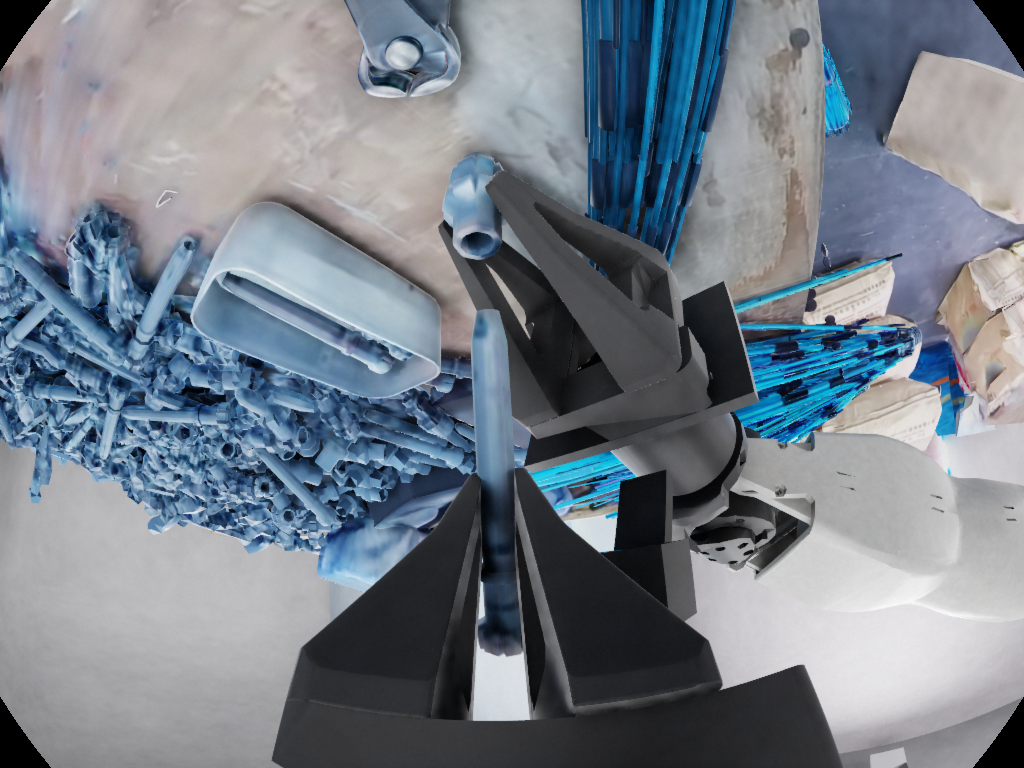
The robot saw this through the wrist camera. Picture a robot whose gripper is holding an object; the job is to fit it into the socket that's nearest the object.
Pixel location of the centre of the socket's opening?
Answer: (477, 244)
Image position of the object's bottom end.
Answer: (487, 312)
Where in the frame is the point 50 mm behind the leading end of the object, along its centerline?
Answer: (497, 488)
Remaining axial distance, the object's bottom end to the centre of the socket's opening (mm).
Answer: 22 mm
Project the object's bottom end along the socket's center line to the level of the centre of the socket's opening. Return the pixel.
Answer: (485, 256)
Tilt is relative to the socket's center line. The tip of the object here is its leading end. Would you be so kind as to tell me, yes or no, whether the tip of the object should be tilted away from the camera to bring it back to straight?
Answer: Yes
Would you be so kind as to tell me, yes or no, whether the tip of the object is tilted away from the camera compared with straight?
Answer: No
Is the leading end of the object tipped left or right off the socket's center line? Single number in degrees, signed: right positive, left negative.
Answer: -1
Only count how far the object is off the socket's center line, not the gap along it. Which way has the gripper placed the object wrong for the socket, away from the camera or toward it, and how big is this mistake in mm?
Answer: Away from the camera, 6 mm.
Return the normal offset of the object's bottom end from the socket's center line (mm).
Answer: 6 mm
